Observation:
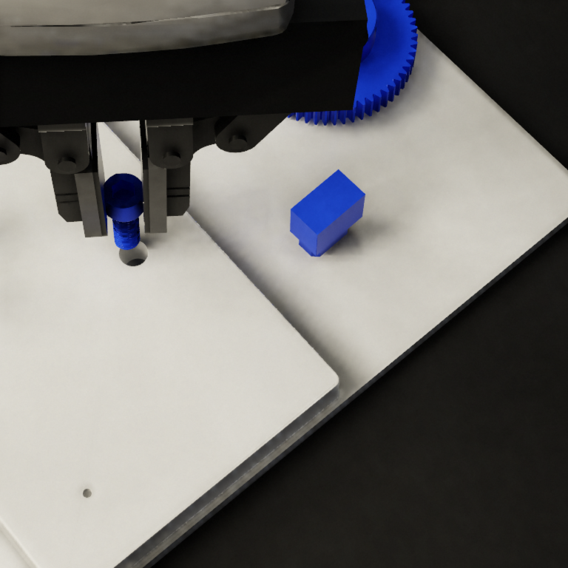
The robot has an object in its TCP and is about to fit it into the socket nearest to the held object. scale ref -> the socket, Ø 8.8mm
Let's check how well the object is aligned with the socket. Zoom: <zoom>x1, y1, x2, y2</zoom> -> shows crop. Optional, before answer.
<zoom>70, 190, 190, 310</zoom>
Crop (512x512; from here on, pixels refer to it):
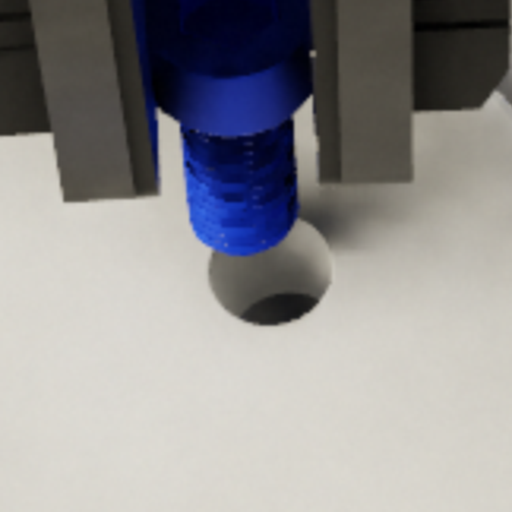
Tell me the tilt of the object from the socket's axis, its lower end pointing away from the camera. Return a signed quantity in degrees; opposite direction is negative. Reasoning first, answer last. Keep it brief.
Lower end at [243, 208]
20 mm back along its center line: [231, 65]
If it were straight, that would be at [215, 86]
The difference has a component of 17.8 px further from the camera
At about 12.49 px/mm, that's 17.8 / 12.49 = 1.4 mm
Its top leans asin(1.4 / 20) = 4° that way, so its lower end points nearer to the camera
Answer: -4
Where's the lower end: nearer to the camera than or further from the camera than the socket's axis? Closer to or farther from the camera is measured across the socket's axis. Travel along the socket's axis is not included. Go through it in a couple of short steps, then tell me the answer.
Lower end at [243, 208], socket at [270, 268]
Gap along the axis ≈ 3.2 mm
Pushed straight in, it lands at [247, 227]
Its miss has a component of 45.3 px further from the camera
Scale that way ≈ 12.07 px/mm
Offset = 45.3 / 12.07 = 3.8 mm
Answer: Further
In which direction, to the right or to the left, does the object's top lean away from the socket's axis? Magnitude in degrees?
Right, 4°
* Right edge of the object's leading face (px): [298, 198]
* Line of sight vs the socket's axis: 26°
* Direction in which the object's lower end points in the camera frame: [-0.06, 0.48, 0.87]
